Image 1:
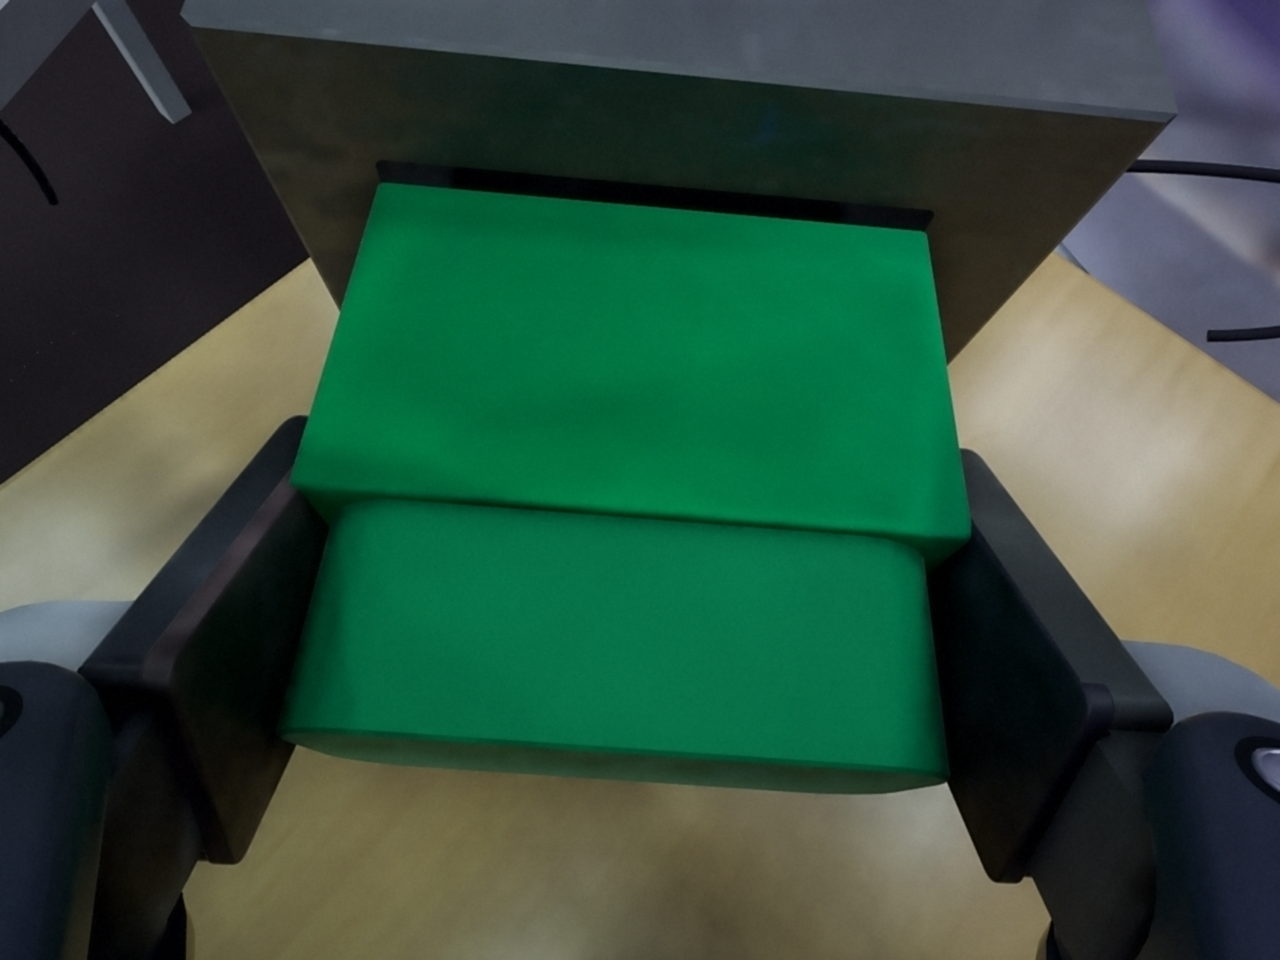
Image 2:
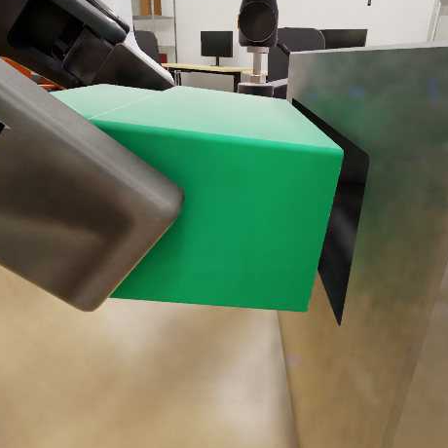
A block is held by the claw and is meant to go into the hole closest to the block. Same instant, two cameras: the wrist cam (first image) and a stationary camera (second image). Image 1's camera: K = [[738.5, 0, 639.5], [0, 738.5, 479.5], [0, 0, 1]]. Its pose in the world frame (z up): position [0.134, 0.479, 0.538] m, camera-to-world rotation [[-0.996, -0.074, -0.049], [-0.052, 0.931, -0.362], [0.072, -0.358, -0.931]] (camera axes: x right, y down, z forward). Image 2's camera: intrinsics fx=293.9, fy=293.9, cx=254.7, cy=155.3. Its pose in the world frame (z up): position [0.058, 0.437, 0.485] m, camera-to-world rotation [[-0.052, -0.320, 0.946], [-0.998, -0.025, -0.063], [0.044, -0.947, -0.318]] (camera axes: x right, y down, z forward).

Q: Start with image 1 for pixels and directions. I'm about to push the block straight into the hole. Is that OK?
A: No. Tilt the block's rear end 5.2° away from the camera, pivoting on its leading end. Shift the block 0.8 mm away from the camera. Then push it straight in.
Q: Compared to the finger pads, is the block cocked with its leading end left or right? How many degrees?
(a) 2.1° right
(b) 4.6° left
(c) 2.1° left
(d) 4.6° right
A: a
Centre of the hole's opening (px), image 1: [648, 274]
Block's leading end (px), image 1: [646, 297]
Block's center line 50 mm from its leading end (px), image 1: [619, 682]
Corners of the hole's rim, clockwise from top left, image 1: [372, 159], [937, 210], [844, 356], [429, 323]
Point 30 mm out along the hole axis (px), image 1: [637, 481]
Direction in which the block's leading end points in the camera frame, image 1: [0.06, -0.89, 0.45]
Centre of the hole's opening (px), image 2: [308, 175]
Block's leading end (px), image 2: [292, 172]
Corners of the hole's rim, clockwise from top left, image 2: [292, 97], [370, 156], [339, 329], [285, 183]
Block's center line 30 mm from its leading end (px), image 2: [178, 159]
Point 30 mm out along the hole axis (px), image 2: [194, 173]
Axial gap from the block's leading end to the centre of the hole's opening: 4.2 mm
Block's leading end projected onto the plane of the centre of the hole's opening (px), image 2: [308, 172]
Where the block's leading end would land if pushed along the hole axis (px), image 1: [647, 270]
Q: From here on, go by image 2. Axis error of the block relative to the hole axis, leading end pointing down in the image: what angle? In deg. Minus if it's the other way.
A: 5.1
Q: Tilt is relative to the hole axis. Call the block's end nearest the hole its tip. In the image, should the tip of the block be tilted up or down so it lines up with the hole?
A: up
